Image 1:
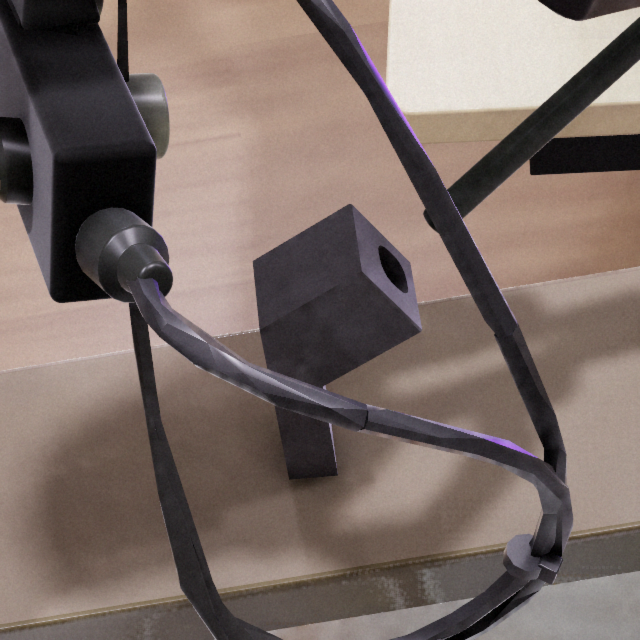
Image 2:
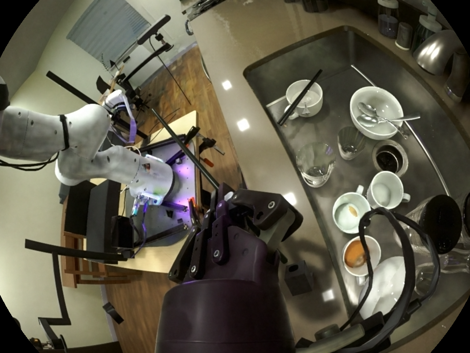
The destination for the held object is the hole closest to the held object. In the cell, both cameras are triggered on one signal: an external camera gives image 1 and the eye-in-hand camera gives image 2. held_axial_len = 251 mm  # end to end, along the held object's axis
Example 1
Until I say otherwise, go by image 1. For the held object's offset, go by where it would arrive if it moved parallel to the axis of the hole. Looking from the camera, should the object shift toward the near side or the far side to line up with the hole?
Near side
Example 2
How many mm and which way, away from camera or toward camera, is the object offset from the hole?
1.6 mm away from the camera.
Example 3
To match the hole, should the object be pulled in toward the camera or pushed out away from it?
Pulled in
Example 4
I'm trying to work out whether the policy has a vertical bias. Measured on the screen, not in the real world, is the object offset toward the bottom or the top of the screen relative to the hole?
Top
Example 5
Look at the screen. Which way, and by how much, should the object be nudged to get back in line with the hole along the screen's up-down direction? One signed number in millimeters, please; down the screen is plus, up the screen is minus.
+5.0 mm
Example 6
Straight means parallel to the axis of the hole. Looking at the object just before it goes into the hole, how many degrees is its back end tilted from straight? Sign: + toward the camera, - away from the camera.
-9°
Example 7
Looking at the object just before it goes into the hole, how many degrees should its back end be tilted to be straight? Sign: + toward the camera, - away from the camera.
+9°
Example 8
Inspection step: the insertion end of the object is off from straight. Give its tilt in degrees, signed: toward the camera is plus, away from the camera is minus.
9°
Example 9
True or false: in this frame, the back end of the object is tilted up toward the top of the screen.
True
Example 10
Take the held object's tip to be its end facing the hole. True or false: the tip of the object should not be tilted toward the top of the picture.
False
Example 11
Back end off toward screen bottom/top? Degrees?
Toward screen top, 12°
